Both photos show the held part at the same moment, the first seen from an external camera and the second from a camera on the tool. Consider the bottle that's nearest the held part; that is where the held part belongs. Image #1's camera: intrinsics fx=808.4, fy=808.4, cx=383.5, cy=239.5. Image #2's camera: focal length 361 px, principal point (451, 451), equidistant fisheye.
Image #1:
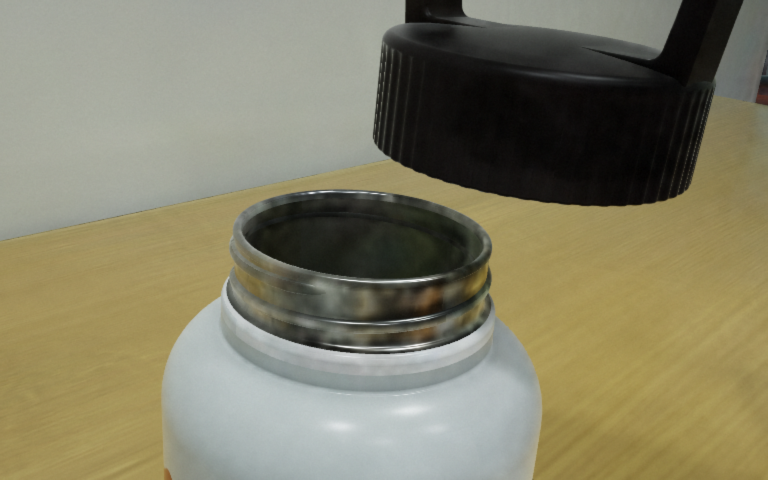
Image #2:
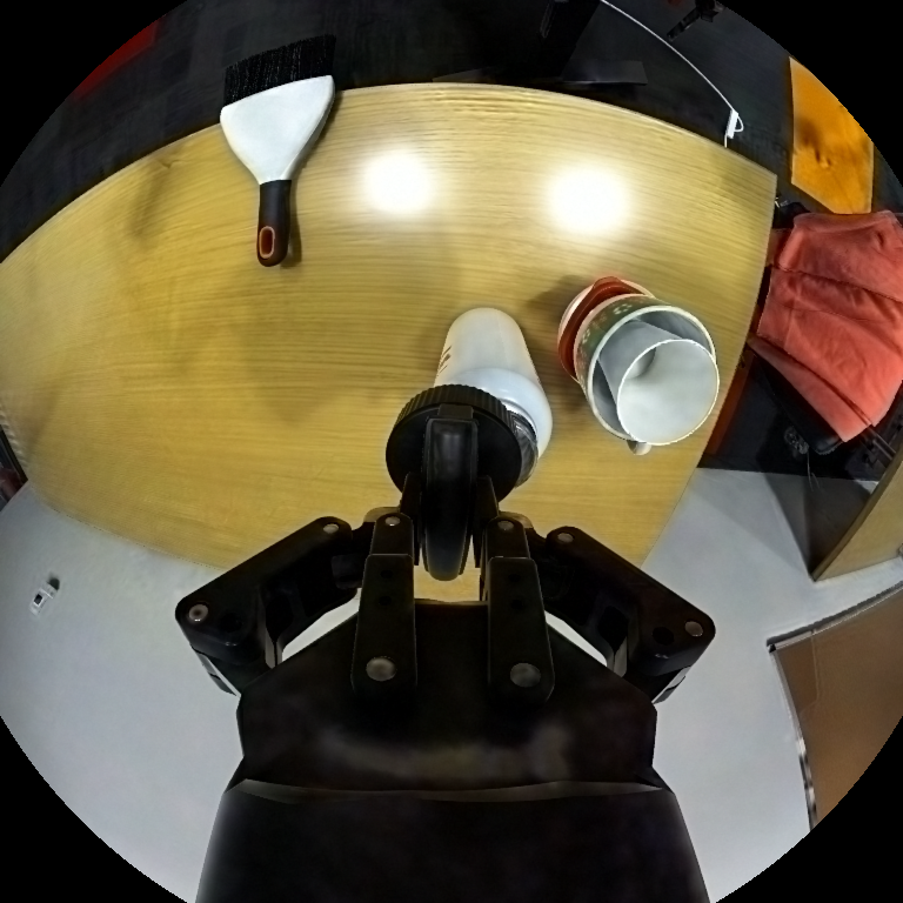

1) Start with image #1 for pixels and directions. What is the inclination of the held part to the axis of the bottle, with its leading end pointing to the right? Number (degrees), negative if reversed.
-1.2
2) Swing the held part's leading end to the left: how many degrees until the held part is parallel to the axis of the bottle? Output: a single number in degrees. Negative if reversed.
-1.2
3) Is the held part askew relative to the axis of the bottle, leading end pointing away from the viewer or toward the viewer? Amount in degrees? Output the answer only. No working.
0.5 degrees away
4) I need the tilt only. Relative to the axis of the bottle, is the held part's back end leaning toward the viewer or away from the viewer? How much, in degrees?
0.5 degrees toward
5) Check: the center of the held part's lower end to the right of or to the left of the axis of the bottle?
right
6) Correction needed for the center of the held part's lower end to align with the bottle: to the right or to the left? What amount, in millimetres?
34 mm left
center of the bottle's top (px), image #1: (364, 228)
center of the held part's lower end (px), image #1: (527, 154)
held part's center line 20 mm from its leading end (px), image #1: (543, 62)
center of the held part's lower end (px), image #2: (455, 441)
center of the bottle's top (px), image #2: (491, 460)
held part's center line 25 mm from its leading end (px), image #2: (452, 468)
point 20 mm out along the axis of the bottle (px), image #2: (492, 480)
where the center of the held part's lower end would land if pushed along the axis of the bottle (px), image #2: (457, 422)
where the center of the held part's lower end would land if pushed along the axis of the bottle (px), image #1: (514, 240)
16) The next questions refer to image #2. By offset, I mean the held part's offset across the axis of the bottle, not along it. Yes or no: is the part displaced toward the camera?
Yes
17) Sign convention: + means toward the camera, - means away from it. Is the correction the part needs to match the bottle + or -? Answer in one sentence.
The correction is -.
